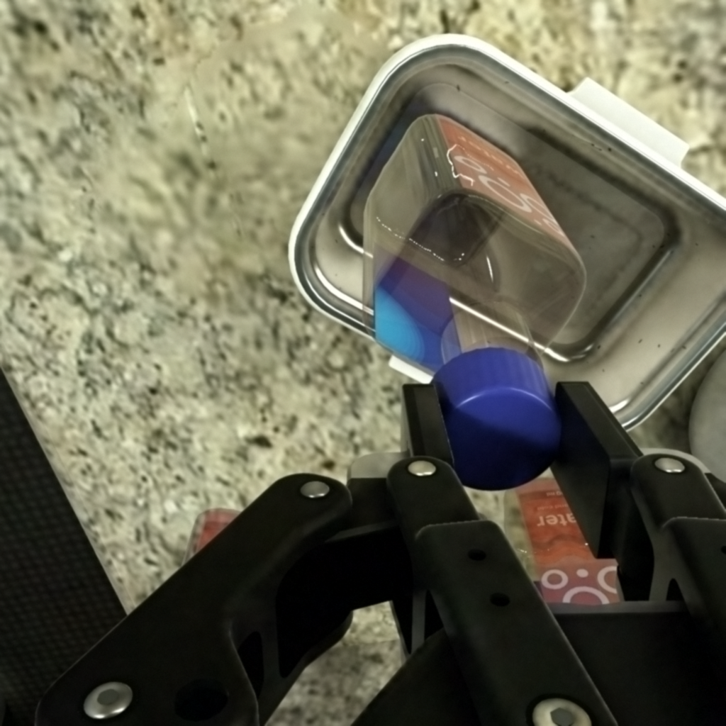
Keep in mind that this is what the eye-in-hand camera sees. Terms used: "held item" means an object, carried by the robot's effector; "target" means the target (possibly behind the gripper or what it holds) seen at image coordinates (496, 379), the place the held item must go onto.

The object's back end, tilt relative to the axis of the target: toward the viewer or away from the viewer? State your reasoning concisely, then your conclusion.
If it were straight, the object would be seen about 34° from end-on
It's seen about 36° from end-on
Its back end leans 36 - 34 = 2° away from the viewer, so its leading end points toward the viewer
Answer: away
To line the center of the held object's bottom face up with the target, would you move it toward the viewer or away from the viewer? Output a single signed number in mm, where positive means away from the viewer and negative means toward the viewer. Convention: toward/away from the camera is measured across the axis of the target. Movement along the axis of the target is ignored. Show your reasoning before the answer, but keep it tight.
Leading end at [487, 401], target at [496, 379]
Gap along the axis ≈ 17.3 mm
Pushed straight on, it lands at [478, 366]
Its miss has a component of 17.2 px toward the viewer
Scale that way ≈ 3.21 px/mm
Offset = 17.2 / 3.21 = 5.4 mm
Answer: 5.4
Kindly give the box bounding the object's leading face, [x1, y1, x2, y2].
[423, 346, 551, 451]
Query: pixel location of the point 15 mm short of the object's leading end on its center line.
[496, 439]
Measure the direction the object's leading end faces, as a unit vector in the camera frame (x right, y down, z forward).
[-0.01, -0.52, 0.85]
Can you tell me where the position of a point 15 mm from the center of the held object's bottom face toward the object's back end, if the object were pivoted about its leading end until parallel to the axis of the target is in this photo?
[496, 437]
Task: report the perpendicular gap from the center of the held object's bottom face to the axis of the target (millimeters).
6.5 mm
